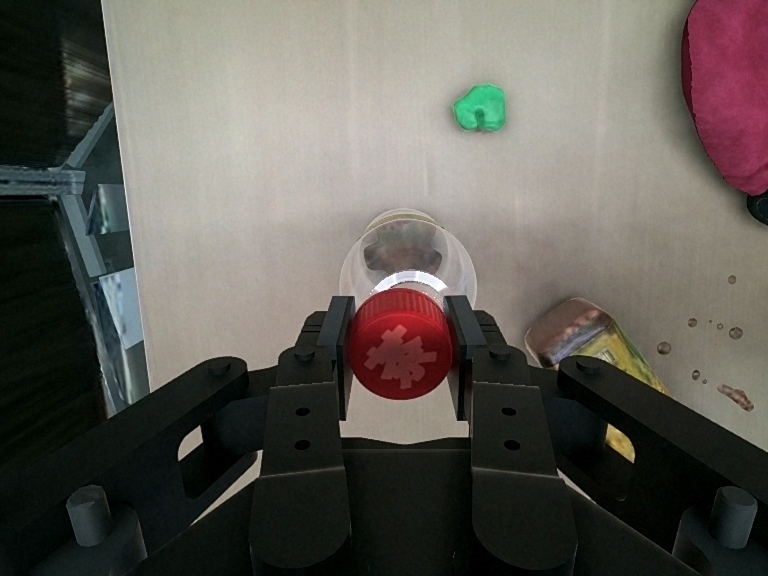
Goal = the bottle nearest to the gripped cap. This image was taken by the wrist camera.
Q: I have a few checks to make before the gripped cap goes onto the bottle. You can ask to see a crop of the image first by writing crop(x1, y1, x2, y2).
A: crop(290, 240, 500, 450)
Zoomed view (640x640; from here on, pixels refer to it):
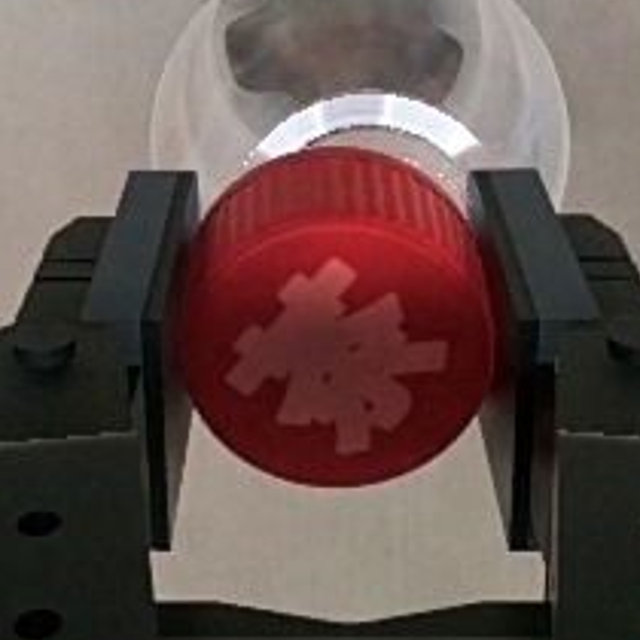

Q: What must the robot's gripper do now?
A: Swing the gripped cap's back end 11 degrees towards the camera, pivoting on its leading end. Shift the gripped cap 4.1 mm right. Then push it straight on.

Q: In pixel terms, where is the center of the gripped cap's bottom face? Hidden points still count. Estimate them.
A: (333, 281)

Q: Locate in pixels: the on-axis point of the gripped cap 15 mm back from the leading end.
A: (336, 356)

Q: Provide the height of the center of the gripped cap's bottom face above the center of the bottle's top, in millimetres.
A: 4.6 mm

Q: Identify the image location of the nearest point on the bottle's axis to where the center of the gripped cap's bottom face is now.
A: (374, 282)

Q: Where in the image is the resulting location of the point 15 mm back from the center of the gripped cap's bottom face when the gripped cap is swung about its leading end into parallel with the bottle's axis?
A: (333, 327)

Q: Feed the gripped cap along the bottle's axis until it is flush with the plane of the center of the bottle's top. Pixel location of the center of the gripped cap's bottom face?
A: (333, 268)

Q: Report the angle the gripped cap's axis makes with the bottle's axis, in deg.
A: 11 degrees
